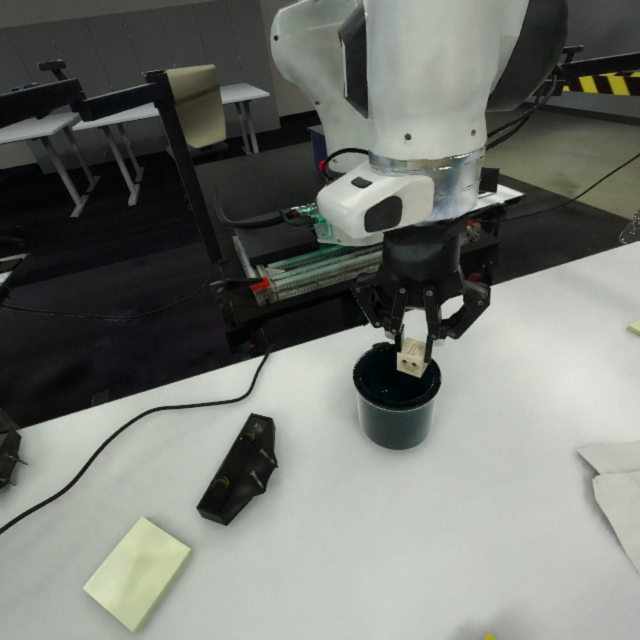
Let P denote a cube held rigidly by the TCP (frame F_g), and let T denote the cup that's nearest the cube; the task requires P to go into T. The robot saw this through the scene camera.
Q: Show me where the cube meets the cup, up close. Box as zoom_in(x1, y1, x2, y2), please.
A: zoom_in(290, 280, 490, 480)
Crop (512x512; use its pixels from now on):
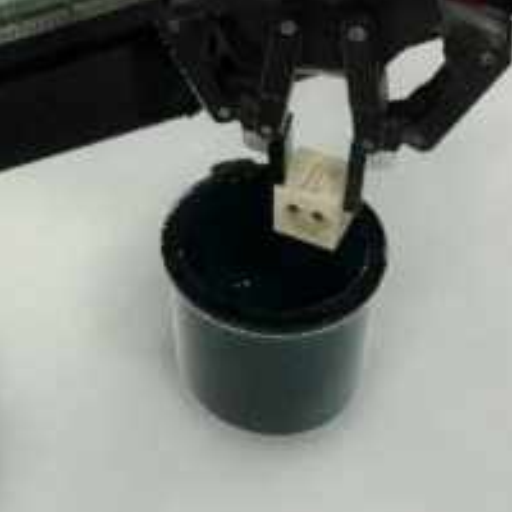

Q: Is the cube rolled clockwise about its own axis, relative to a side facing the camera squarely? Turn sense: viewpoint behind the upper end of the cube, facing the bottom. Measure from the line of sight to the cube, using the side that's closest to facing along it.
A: Yes

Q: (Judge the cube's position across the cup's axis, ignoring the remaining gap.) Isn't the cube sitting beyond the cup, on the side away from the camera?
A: Yes

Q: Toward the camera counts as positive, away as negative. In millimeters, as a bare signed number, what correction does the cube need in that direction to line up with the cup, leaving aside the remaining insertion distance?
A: 12.5

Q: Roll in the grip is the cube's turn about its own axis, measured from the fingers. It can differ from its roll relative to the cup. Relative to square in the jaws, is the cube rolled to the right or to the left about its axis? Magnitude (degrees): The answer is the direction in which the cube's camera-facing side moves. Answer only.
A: Left, 12.5°

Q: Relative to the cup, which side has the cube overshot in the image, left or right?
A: Right
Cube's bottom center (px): [315, 219]
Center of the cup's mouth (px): [271, 237]
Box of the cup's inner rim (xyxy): [180, 174, 367, 310]
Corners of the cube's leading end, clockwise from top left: [297, 190], [357, 209], [334, 251], [272, 230]
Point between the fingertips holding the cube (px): [316, 192]
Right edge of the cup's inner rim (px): [367, 244]
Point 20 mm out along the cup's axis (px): [272, 206]
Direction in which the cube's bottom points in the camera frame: [0.13, 0.77, 0.62]
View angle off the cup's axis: 43.0°
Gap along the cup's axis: 0.6 mm
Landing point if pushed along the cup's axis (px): [315, 220]
